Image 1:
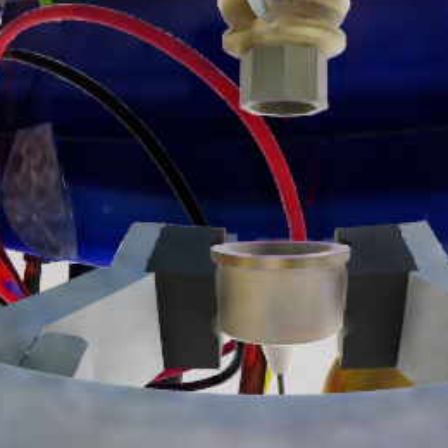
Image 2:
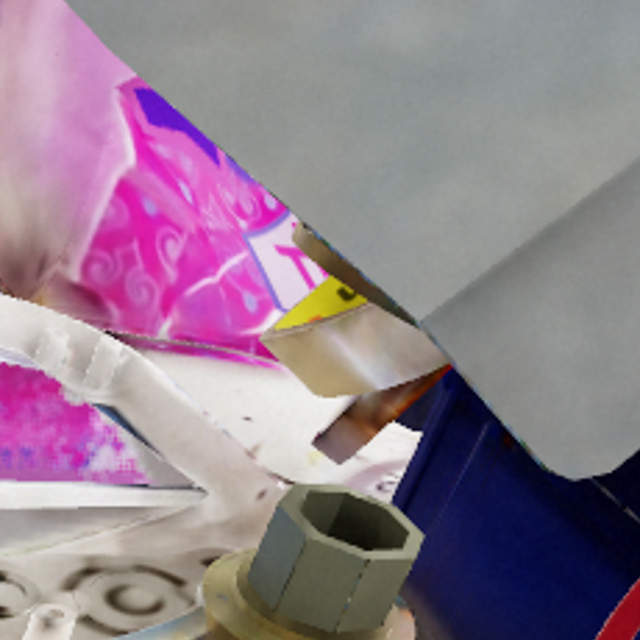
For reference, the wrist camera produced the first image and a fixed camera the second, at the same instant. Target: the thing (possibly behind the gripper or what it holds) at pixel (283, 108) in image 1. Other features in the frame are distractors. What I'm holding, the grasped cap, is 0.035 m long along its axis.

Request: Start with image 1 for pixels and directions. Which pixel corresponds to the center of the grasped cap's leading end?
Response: (280, 248)
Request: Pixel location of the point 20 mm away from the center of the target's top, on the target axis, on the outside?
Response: (282, 236)
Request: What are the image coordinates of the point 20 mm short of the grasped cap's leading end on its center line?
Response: (279, 376)
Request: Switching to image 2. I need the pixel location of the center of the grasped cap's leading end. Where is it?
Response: (409, 301)
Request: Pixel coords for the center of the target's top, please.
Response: (355, 520)
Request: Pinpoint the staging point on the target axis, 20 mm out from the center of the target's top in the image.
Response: (441, 335)
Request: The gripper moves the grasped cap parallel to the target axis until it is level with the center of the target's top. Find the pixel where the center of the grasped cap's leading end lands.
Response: (314, 512)
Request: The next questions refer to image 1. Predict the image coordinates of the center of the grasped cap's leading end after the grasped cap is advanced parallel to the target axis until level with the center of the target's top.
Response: (281, 103)
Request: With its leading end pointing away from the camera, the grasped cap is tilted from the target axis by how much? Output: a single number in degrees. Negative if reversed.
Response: -5
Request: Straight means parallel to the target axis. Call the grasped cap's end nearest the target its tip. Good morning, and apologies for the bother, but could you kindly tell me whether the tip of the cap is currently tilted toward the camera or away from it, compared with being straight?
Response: Toward
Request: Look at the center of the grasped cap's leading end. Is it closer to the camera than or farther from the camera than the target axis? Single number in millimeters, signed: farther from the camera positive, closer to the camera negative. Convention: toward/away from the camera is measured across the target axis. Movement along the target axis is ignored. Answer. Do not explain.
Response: -4
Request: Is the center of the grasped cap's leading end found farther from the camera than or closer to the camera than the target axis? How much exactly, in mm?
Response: closer, 4 mm
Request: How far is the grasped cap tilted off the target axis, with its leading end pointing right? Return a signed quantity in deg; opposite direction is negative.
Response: -1
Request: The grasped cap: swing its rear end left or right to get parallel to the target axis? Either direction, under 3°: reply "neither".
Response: neither
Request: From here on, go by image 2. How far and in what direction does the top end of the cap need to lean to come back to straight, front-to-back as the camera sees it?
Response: 2° toward the camera
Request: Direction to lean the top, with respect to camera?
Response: Toward the camera.
